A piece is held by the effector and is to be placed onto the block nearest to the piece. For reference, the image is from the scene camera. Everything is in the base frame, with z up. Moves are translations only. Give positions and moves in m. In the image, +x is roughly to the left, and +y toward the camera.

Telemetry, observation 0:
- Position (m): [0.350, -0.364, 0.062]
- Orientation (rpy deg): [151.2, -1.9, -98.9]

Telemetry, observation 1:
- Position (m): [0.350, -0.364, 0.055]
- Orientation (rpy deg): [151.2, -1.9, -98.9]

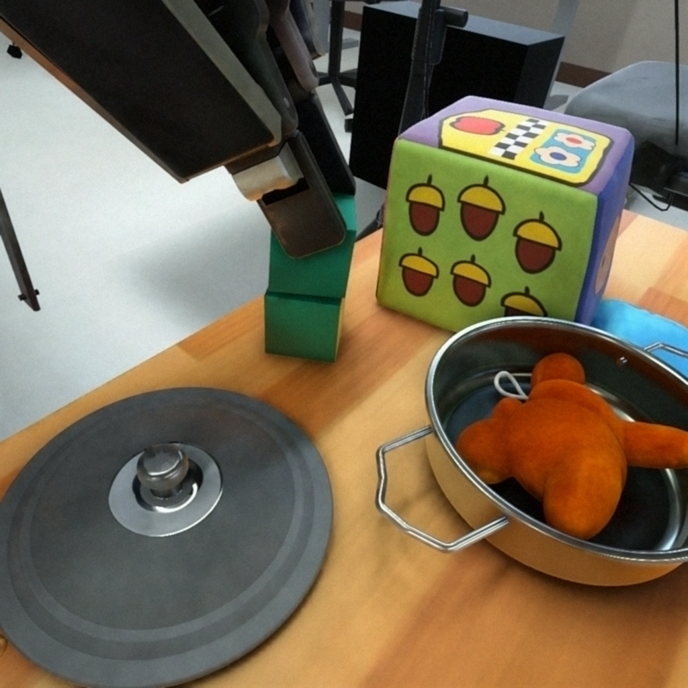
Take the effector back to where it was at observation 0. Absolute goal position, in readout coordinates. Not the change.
[0.350, -0.364, 0.062]
